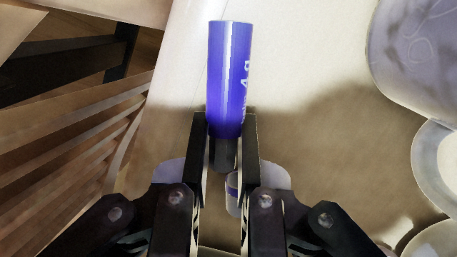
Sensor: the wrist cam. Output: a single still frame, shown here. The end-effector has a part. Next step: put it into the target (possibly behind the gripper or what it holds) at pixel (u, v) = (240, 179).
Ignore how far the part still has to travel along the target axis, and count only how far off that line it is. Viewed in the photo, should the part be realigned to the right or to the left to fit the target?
Right

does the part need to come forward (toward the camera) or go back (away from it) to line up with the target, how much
back, 9.8 mm

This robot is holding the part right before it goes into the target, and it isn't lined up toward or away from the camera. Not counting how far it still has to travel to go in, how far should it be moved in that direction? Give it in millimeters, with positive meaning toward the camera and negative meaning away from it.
-9.8 mm

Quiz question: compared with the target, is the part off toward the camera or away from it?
Toward it

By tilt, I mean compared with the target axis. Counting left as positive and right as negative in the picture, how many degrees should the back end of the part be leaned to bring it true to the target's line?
5.2°

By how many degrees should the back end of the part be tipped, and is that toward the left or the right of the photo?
5.2°, toward the left.

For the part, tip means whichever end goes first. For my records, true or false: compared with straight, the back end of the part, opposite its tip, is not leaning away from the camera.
False

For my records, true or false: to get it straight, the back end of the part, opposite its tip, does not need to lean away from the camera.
True

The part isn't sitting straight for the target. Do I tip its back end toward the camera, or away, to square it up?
Toward
